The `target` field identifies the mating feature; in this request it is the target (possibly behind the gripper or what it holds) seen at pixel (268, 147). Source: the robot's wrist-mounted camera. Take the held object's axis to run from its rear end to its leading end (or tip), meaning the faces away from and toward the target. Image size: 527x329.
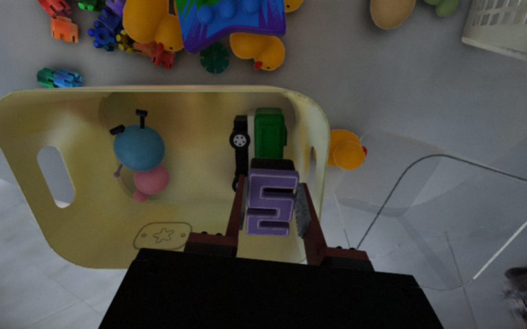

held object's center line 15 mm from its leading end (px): (269,196)
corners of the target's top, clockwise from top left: (258,125), (279,125), (278,168), (258,168)
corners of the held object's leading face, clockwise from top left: (251,156), (292,158), (284,212), (248,210)
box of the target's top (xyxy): [258, 125, 279, 168]
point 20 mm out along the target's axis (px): (269,155)
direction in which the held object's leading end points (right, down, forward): [-0.02, -0.52, 0.85]
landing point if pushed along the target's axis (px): (268,173)
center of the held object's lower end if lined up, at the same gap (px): (269,158)

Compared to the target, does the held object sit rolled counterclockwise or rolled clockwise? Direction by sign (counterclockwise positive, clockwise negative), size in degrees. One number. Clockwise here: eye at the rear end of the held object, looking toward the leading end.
-4

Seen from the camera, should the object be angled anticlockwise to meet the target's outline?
Yes

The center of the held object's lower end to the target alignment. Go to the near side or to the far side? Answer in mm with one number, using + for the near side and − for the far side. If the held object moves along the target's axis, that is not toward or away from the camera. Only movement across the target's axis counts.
29.1

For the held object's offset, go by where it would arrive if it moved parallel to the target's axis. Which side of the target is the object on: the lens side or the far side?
the far side

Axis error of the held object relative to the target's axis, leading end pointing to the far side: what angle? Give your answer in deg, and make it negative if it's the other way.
-7

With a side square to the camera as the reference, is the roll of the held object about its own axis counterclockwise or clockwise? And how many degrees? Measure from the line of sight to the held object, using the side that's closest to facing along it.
8 deg clockwise
